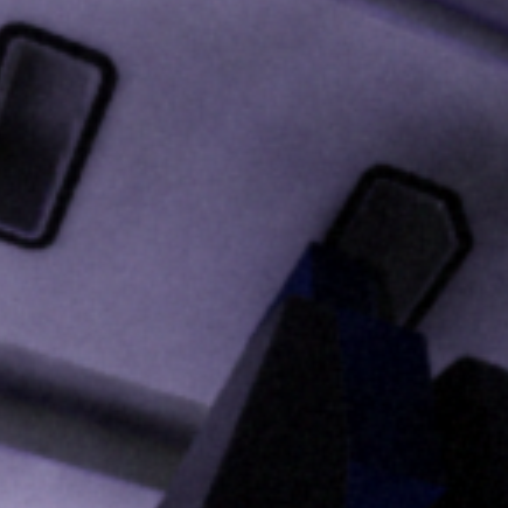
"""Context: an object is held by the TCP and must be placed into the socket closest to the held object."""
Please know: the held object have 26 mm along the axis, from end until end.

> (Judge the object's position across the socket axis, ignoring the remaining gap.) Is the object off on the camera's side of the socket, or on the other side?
the other side

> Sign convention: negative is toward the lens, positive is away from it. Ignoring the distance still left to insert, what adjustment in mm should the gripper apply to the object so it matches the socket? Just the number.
-2.5

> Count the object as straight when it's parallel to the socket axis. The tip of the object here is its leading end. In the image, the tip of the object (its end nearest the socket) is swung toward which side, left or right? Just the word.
right

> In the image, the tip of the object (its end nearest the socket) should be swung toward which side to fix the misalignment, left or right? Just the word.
left

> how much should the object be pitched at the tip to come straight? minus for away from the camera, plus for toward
-6°

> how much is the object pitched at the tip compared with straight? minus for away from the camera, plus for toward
+6°

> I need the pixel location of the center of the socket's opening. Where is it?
[380, 270]

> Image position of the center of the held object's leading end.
[311, 307]

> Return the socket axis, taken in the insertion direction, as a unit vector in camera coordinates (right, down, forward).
[0.02, -0.57, 0.82]

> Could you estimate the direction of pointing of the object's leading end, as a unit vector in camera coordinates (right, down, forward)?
[0.06, -0.66, 0.75]

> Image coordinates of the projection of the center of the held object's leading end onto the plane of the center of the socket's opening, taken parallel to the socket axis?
[310, 300]

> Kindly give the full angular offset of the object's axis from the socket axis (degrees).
7°
